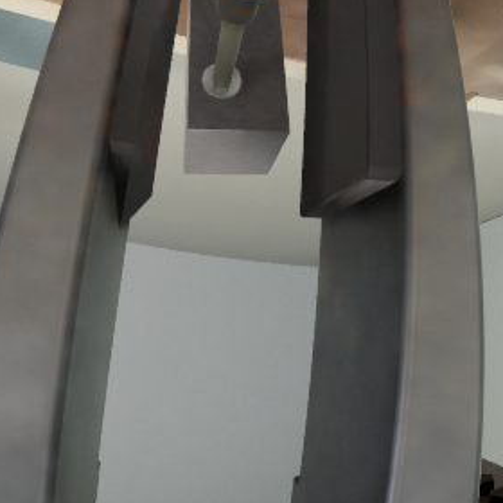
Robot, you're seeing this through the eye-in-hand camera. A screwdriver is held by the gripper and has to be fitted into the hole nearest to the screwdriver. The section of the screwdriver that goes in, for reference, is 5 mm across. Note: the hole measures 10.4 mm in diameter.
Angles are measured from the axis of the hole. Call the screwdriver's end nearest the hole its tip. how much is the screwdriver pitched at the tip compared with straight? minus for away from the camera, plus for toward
-5°
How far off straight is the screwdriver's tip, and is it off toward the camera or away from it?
5°, away from the camera
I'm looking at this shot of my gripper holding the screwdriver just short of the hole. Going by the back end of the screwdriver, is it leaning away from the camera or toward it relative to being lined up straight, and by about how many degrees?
Toward the camera, 5°
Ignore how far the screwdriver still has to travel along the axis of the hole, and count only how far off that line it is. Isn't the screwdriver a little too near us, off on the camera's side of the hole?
Yes
